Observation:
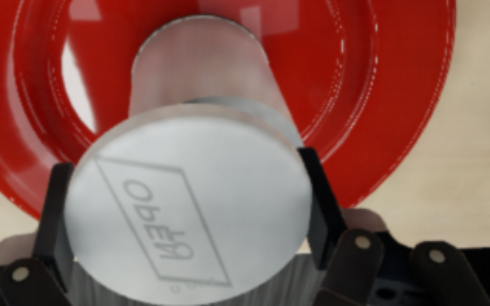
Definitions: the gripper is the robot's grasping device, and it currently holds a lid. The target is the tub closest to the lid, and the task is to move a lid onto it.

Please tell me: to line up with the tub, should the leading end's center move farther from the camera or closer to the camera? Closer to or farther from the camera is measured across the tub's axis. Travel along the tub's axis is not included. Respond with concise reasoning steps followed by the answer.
Leading end at (191, 207), tub at (216, 175)
Gap along the axis ≈ 29.1 mm
Pushed straight on, it lands at (186, 155)
Its miss has a component of 24.2 px closer to the camera
Scale that way ≈ 2.01 px/mm
Offset = 24.2 / 2.01 = 12.0 mm
Answer: Farther
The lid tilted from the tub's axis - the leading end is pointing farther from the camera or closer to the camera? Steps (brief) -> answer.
Leading end at (191, 207)
10 mm back along its center line: (193, 228)
If it were straight, that would be at (193, 229)
The difference has a component of 0.7 px closer to the camera
At about 2.28 px/mm, that's 0.7 / 2.28 = 0.3 mm
Its rear end leans asin(0.3 / 10) = 2° that way, so its leading end points farther from the camera
Answer: Farther
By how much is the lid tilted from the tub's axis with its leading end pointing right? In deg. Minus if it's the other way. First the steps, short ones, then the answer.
Leading end at (191, 207)
10 mm back along its center line: (193, 228)
If it were straight, that would be at (193, 229)
The difference has a component of 0.5 px right
At about 3.19 px/mm, that's 0.5 / 3.19 = 0.2 mm
Its rear end leans asin(0.2 / 10) = 1° that way, so its leading end points left
Answer: -1
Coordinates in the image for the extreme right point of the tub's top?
(307, 163)
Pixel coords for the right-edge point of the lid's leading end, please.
(308, 190)
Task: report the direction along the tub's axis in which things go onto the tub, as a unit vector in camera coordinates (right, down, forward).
[-0.11, -0.54, 0.83]
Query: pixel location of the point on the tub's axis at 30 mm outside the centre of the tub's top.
(225, 230)
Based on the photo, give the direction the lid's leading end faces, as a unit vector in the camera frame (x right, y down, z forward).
[-0.12, -0.52, 0.85]
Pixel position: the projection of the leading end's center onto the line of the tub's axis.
(225, 228)
